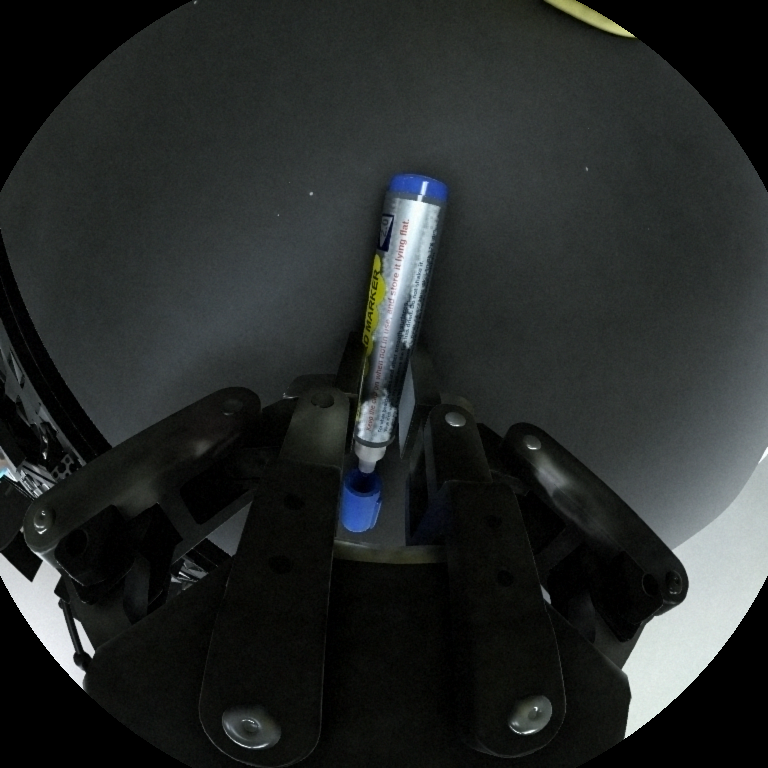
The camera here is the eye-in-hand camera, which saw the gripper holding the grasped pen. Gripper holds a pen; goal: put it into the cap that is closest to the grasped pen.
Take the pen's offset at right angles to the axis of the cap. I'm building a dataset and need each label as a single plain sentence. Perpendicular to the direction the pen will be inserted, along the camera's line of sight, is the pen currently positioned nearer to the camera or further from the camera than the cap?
It is positioned further from the camera.

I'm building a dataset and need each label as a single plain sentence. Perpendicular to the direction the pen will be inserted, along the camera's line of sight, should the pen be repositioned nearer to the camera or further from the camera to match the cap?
It should be repositioned nearer to the camera.

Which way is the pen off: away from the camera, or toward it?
away
